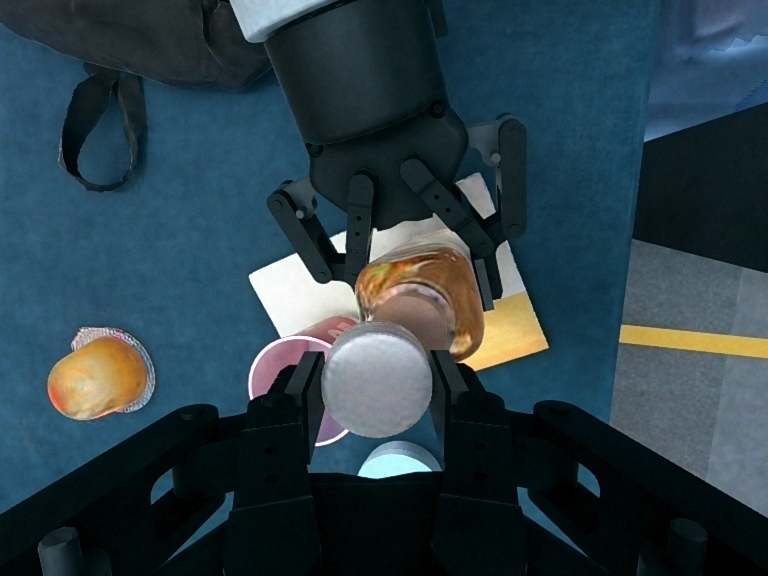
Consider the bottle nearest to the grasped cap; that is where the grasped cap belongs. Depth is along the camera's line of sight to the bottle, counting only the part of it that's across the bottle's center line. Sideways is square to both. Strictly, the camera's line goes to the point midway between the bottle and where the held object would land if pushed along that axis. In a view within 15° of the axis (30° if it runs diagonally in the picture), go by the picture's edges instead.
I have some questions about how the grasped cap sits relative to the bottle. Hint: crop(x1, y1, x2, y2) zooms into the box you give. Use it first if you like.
crop(280, 260, 470, 450)
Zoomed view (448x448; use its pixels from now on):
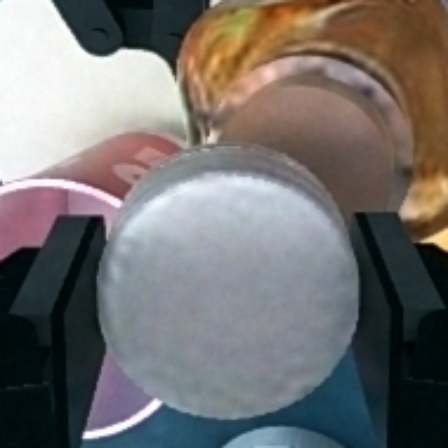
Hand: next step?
Tilt the grasped cap's tail end 11 deg left and 6 deg to the far side, pivoting on its leading end. Move the grasped cap 5 mm right and 11 mm to the near side. Then guide it straight on.
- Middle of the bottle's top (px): (300, 176)
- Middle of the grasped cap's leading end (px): (228, 256)
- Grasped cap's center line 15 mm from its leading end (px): (228, 295)
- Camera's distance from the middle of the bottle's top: 17.7 cm
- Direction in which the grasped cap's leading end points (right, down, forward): [-0.02, -0.20, 0.98]
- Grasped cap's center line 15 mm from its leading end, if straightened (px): (206, 296)
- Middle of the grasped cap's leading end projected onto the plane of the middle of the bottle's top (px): (250, 218)
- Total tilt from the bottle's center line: 12 deg
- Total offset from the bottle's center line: 12 mm
